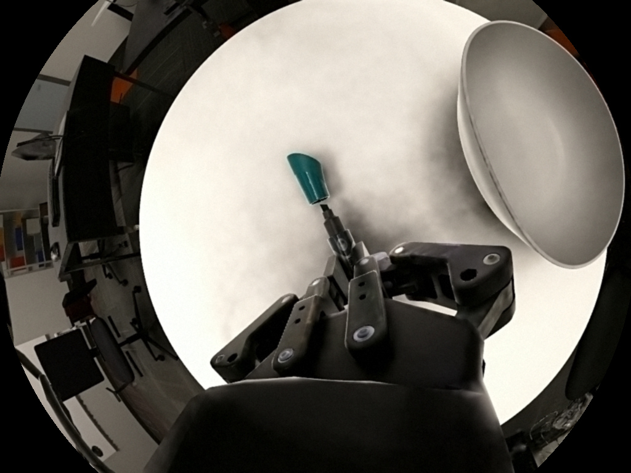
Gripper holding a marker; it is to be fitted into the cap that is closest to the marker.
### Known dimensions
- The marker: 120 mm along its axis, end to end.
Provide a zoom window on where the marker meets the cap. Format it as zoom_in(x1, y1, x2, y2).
zoom_in(270, 180, 370, 280)
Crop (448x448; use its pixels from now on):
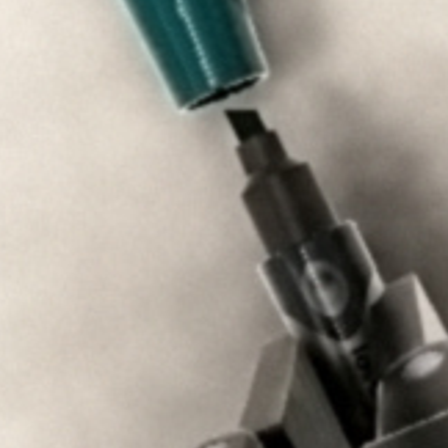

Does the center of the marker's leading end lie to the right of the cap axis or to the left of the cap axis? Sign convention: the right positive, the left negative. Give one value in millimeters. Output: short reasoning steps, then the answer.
Leading end at x=233, y=107, cap at x=223, y=93
Gap along the axis ≈ 3.3 mm
Pushed straight in, it lands at x=225, y=89
Its miss has a component of 3.2 px to the right
Scale that way ≈ 6.23 px/mm
Offset = 3.2 / 6.23 = 0.5 mm
So: 0.5

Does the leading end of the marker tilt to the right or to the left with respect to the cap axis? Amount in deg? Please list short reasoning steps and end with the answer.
Leading end at x=233, y=107
30 mm back along its center line: x=316, y=279
If it were straight, that would be at x=309, y=281
The difference has a component of 7.3 px to the right
At about 6.39 px/mm, that's 7.3 / 6.39 = 1.1 mm
Its back end leans asin(1.1 / 30) = 2° that way, so its leading end points to the left
So: Left, 2 deg

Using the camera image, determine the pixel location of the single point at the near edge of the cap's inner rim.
x=221, y=89

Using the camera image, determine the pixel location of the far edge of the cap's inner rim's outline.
x=225, y=97

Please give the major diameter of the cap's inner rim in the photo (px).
84 px

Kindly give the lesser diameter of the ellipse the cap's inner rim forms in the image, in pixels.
10 px

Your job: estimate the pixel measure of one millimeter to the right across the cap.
6.1

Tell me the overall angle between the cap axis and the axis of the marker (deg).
6 deg
